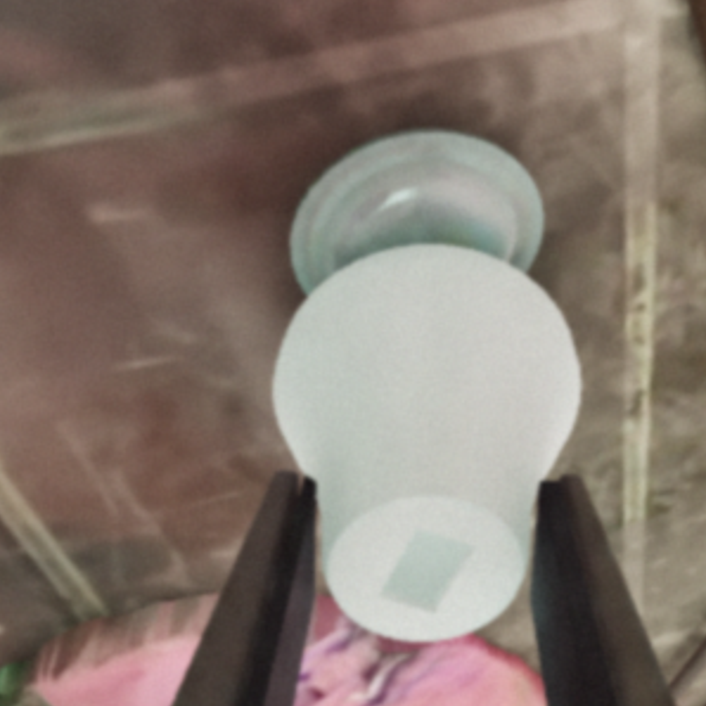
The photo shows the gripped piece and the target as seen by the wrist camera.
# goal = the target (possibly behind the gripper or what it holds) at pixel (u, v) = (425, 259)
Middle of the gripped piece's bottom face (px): (429, 371)
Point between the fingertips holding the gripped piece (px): (427, 538)
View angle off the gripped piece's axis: 36.2°
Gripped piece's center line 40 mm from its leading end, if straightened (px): (472, 562)
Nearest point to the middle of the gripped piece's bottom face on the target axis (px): (433, 289)
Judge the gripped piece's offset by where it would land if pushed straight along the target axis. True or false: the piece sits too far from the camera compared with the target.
True
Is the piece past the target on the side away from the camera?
Yes
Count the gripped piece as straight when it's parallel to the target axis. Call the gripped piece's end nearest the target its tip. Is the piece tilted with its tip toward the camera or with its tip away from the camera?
It's tilted 13.1° with its tip away from the camera.
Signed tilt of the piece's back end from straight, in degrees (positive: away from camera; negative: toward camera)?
-13.1°
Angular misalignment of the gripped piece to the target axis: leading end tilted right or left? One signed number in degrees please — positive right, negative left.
+7.9
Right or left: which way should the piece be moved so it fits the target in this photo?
right
